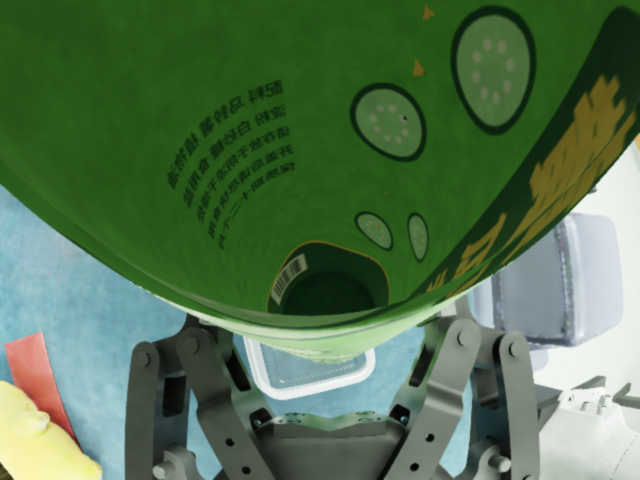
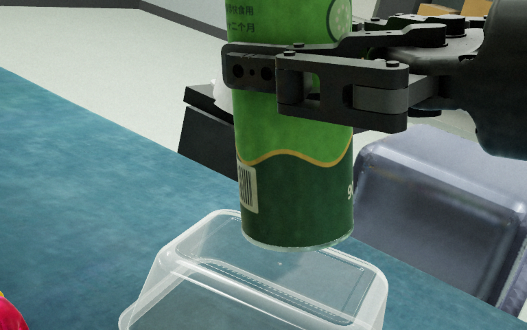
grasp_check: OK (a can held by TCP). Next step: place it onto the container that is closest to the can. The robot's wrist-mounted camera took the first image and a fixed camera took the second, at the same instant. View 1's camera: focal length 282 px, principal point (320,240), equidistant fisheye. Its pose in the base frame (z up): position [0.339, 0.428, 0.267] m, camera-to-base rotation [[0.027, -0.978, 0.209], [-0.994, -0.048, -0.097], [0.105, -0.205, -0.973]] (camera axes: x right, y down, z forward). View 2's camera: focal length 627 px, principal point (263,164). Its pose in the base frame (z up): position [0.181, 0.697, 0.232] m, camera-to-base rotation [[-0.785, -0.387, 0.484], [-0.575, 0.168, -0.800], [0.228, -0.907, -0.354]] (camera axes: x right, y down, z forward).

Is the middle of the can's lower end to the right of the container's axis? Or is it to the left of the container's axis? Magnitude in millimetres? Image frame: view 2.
right, 4.4 mm

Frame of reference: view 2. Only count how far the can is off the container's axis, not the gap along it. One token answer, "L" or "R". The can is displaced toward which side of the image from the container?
R

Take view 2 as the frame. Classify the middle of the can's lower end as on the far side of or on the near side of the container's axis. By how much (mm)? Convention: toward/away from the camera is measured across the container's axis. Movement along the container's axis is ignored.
far side, 15.1 mm

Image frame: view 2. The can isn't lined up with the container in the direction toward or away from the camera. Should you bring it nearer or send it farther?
Nearer

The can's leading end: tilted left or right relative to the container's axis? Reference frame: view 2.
right

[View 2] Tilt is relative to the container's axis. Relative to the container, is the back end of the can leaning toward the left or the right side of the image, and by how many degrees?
Toward the left side, 16 degrees
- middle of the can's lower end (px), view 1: (329,316)
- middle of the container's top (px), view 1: (305,318)
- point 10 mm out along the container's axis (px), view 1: (306,319)
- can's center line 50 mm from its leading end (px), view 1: (328,299)
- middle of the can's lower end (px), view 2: (297,225)
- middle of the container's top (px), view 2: (279,260)
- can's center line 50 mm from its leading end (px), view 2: (294,143)
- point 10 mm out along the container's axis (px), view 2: (283,245)
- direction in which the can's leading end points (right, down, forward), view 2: [0.06, 0.94, 0.35]
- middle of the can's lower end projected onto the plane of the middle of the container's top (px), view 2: (290,251)
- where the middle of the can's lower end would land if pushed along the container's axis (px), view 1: (326,315)

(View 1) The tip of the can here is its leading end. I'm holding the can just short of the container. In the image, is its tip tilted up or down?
Down
